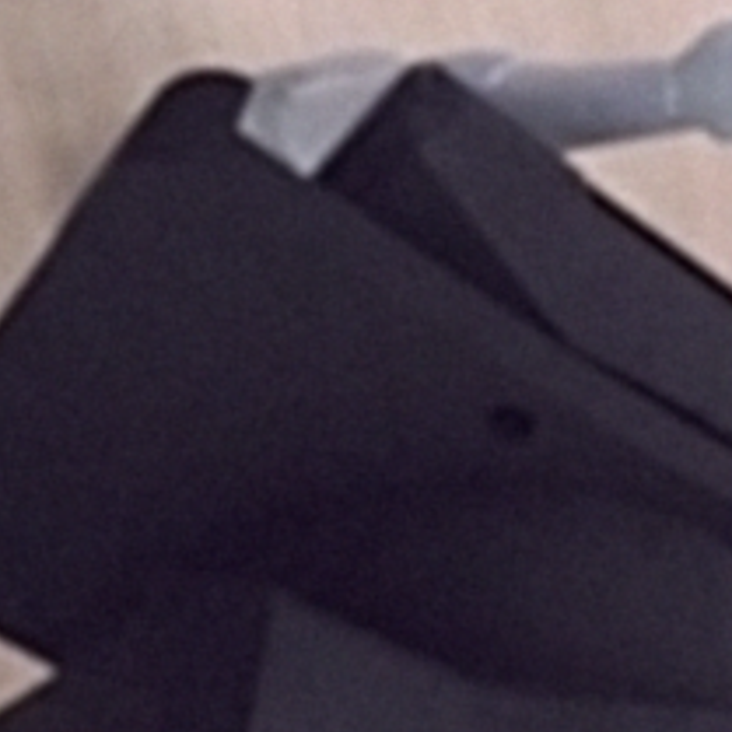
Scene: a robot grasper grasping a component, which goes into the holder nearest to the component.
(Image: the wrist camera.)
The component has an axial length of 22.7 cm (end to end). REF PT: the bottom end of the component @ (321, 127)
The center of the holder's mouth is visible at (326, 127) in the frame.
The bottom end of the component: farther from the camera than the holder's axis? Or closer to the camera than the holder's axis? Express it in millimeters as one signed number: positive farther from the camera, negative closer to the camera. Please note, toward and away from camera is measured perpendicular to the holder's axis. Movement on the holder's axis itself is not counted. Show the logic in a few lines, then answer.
Leading end at (321, 127), holder at (326, 127)
Gap along the axis ≈ 2.9 mm
Pushed straight in, it lands at (318, 128)
Its miss has a component of 8.4 px closer to the camera
Scale that way ≈ 3.17 px/mm
Offset = 8.4 / 3.17 = 2.6 mm
Answer: -2.6

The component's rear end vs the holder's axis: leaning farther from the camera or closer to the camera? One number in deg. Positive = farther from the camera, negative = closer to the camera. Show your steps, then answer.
If it were straight, the component would be seen about 19° from end-on
It's seen about 13° from end-on
Its rear end leans 19 - 13 = 6° closer to the camera, so its leading end points farther from the camera
Answer: -6

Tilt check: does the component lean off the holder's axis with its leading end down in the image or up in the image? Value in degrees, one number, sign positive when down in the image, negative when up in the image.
0

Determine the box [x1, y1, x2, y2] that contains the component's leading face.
[280, 86, 360, 168]
